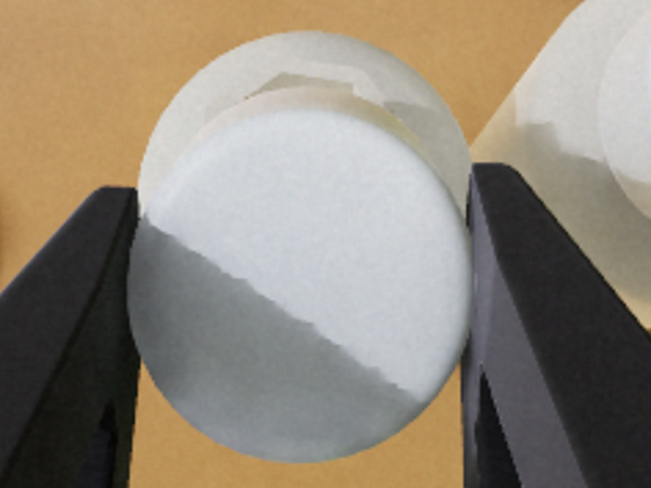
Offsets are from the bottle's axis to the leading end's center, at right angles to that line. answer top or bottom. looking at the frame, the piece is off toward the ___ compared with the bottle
bottom
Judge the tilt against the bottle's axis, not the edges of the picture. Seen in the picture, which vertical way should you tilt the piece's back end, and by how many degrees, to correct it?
Up, 13°
